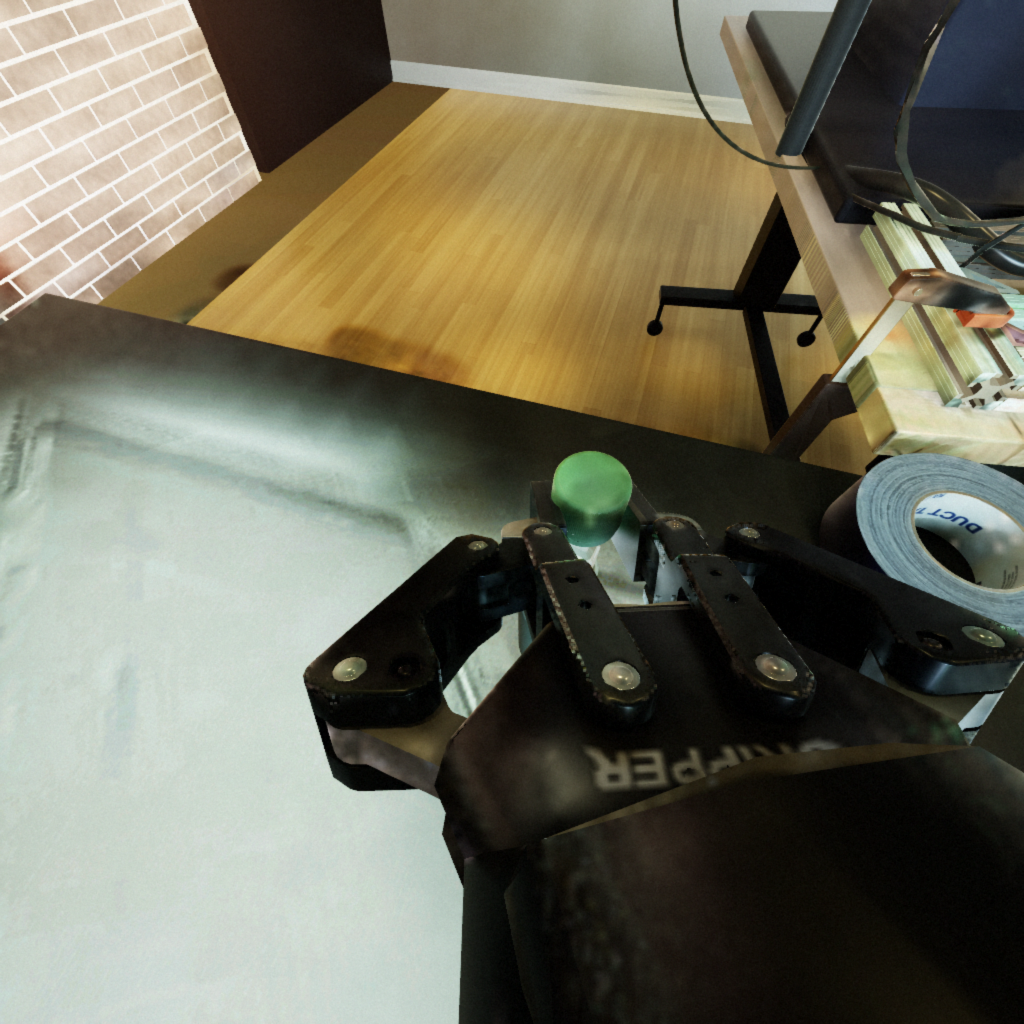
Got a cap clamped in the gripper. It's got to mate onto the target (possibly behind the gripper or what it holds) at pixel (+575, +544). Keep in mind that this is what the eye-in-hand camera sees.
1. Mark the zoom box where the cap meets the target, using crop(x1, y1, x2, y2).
crop(500, 460, 650, 610)
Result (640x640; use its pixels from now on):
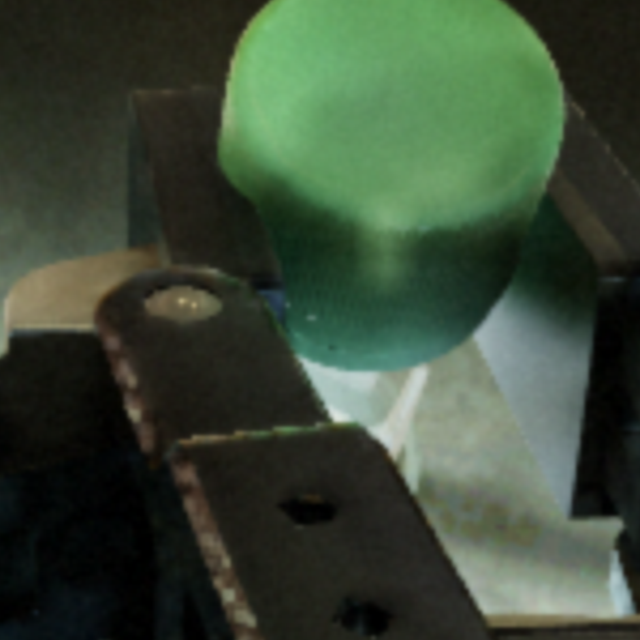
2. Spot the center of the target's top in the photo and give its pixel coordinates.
(322, 358)
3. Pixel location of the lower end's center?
(357, 243)
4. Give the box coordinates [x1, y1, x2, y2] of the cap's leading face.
[210, 122, 505, 374]
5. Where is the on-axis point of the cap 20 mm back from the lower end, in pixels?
(393, 106)
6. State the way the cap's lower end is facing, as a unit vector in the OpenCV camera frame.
[0.00, 0.52, 0.85]
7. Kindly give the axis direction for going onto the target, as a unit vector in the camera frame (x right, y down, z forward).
[0.01, 0.52, 0.86]
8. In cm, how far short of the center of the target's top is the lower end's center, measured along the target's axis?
3.0 cm
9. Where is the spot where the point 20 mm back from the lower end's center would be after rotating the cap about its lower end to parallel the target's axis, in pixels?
(392, 108)
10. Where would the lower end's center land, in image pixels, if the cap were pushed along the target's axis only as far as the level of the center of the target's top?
(316, 398)
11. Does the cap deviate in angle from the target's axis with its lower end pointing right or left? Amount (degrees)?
0°
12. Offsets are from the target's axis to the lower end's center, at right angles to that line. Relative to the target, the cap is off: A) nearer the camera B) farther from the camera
A
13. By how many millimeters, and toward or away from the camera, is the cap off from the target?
4 mm toward the camera.
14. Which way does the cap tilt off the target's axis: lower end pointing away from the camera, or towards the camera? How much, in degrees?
towards, 1°
